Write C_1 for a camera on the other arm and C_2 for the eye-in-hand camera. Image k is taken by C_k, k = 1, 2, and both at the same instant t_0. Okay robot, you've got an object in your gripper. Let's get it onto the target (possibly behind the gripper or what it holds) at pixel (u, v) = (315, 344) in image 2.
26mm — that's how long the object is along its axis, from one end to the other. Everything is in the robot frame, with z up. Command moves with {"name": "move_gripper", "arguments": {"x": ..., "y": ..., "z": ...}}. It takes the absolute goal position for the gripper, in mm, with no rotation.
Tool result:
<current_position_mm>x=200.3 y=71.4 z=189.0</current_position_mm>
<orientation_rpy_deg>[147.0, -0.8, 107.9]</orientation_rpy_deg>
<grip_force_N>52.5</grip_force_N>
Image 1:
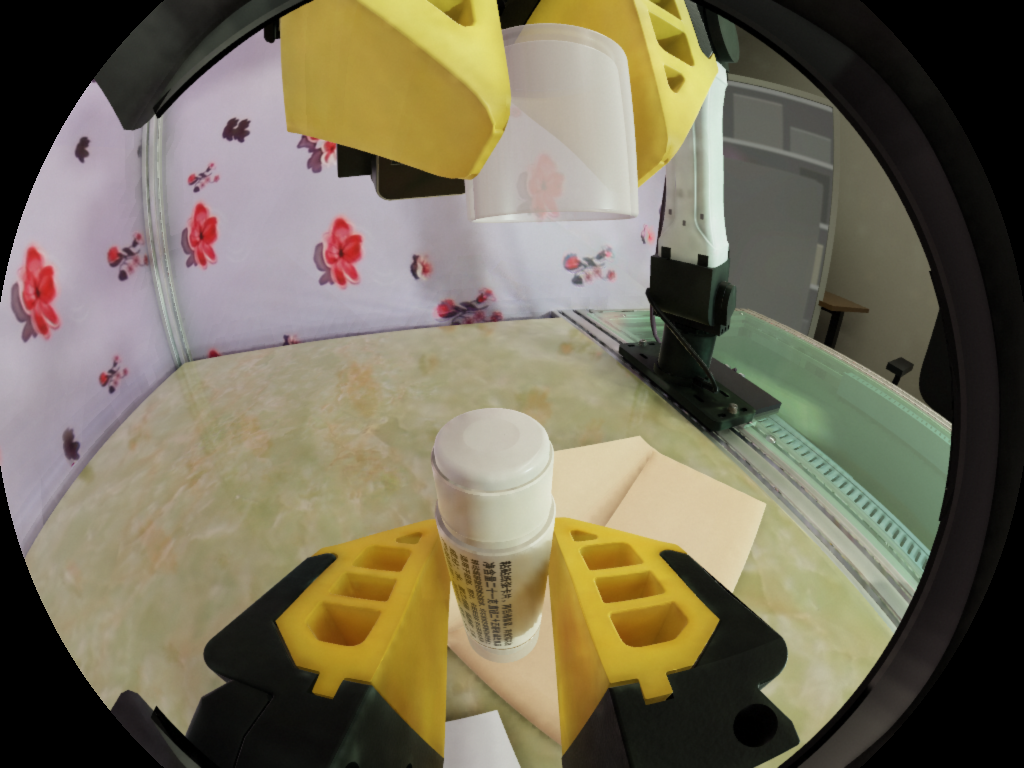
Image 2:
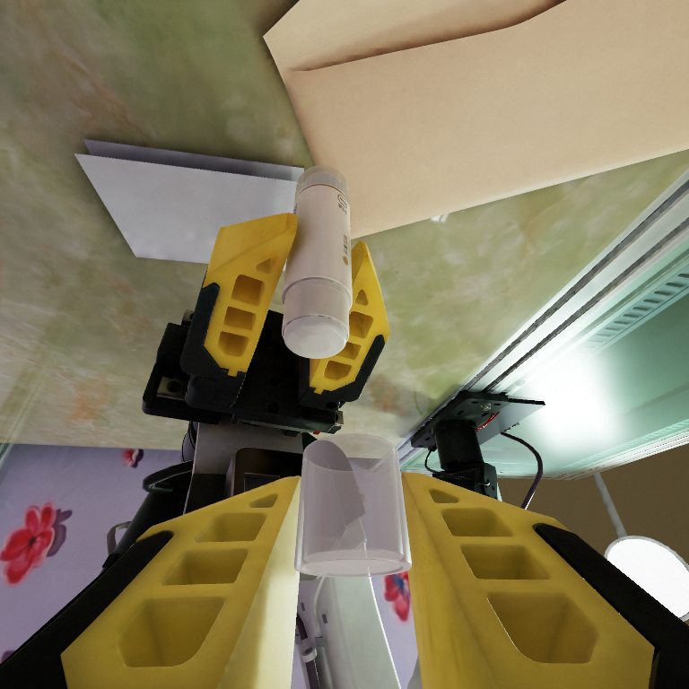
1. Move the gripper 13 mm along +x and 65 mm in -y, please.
{"name": "move_gripper", "arguments": {"x": 213.3, "y": 6.4, "z": 189.0}}
